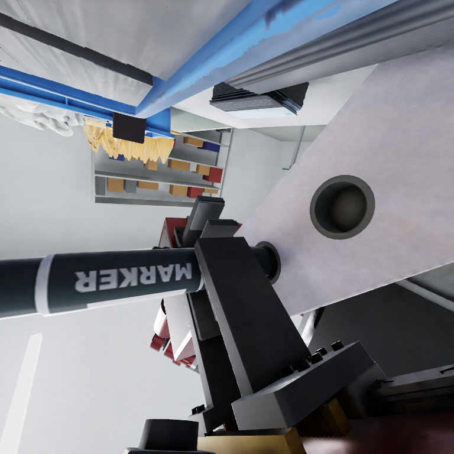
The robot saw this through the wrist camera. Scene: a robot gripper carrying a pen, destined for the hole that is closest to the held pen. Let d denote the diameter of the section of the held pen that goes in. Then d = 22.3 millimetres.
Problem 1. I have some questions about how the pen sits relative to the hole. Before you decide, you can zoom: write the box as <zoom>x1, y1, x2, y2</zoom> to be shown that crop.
<zoom>100, 170, 290, 360</zoom>
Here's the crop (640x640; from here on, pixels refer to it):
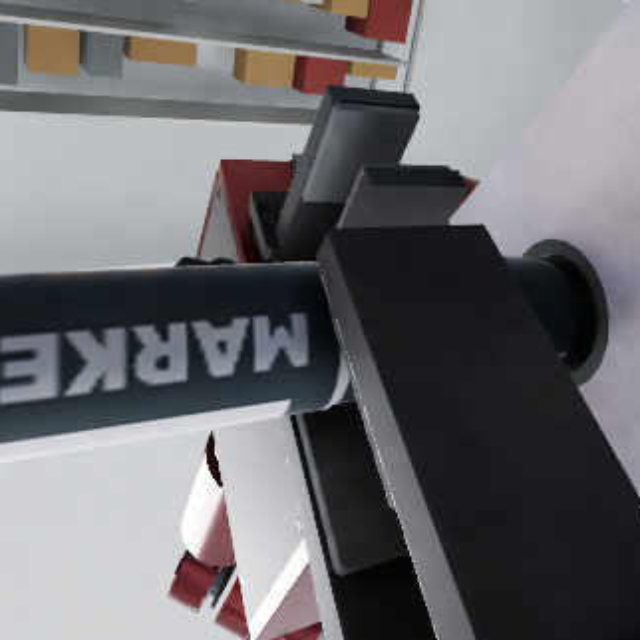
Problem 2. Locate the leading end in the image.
(539, 311)
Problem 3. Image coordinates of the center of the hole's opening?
(554, 312)
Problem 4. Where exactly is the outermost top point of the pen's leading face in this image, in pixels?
(532, 258)
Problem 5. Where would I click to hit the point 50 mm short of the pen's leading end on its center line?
(300, 335)
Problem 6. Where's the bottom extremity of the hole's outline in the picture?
(562, 374)
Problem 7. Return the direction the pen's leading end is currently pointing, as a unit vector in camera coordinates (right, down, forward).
[0.86, 0.02, 0.52]
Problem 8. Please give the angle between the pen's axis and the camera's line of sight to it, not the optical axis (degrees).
50°
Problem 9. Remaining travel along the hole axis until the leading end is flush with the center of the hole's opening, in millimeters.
2.2 mm
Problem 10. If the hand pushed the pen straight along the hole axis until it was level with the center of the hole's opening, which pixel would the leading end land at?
(547, 311)
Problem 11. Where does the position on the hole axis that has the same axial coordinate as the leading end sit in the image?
(545, 313)
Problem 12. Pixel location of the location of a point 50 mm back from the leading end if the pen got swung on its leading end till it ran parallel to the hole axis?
(298, 334)
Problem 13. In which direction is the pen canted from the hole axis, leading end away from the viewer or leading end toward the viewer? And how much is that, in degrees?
Away, 1°
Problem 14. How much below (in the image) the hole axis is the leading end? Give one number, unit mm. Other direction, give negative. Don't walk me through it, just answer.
-0.5
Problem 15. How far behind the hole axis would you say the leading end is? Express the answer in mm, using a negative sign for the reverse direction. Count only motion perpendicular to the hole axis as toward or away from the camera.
2.0
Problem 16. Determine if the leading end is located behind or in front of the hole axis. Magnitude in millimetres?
Behind, 2.0 mm
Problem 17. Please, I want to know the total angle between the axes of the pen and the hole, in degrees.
1°
